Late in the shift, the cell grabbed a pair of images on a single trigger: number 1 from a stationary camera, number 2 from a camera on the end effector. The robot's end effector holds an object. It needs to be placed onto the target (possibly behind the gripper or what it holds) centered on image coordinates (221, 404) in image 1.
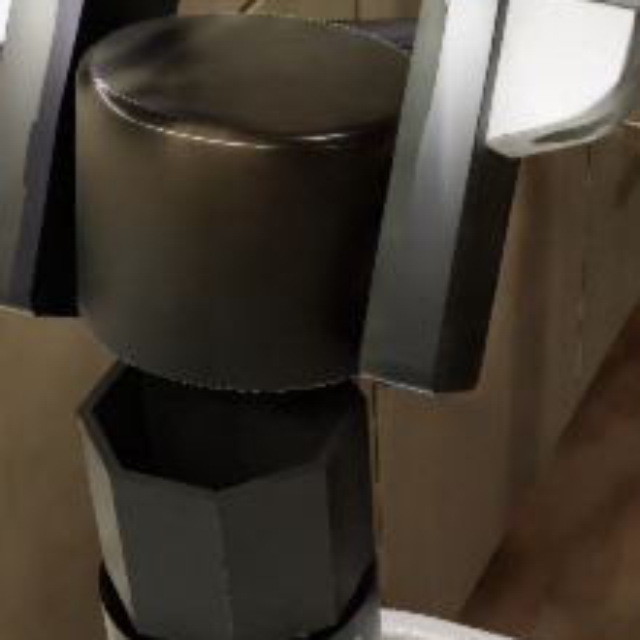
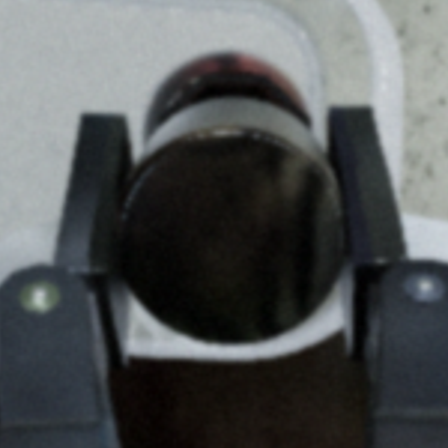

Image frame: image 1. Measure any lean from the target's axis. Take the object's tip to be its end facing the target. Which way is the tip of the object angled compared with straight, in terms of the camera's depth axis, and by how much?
Toward the camera, 8°
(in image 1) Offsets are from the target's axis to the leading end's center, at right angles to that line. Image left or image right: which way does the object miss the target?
Image right
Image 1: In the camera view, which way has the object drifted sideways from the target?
To the right
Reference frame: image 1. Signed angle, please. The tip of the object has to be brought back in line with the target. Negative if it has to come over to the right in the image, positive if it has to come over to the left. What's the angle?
-7°
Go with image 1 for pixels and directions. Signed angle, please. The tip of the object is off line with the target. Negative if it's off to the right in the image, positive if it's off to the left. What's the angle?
7°
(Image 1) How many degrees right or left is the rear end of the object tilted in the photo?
7° right.
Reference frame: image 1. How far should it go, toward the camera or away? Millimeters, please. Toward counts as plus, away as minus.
+6.5 mm
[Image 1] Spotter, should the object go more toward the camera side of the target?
Yes
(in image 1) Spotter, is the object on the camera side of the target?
No
